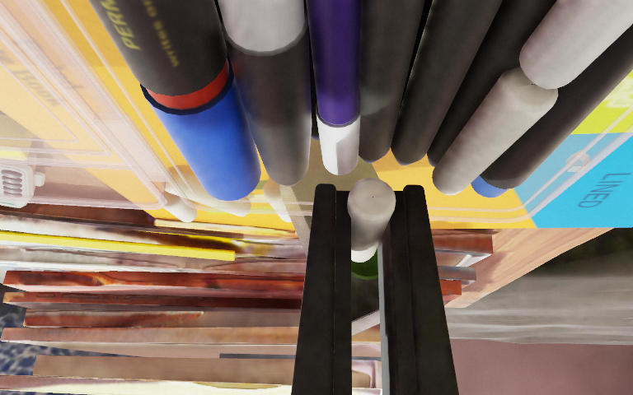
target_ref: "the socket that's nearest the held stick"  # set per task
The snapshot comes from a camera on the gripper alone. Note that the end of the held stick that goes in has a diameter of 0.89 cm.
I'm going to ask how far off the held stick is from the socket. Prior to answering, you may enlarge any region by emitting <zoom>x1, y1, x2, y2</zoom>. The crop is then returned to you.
<zoom>300, 190, 410, 300</zoom>
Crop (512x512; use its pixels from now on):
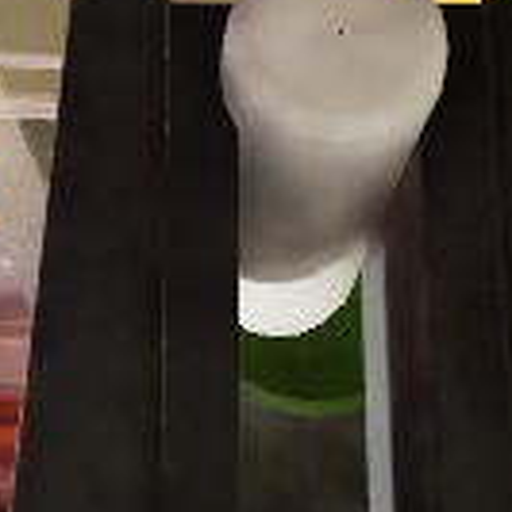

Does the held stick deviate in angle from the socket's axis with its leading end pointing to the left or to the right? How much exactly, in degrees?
0°

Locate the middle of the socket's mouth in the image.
[312, 278]

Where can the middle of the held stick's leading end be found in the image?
[276, 266]

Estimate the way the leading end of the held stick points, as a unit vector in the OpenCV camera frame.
[0.01, 0.35, 0.94]

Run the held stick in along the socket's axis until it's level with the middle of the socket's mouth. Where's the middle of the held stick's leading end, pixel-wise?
[275, 270]
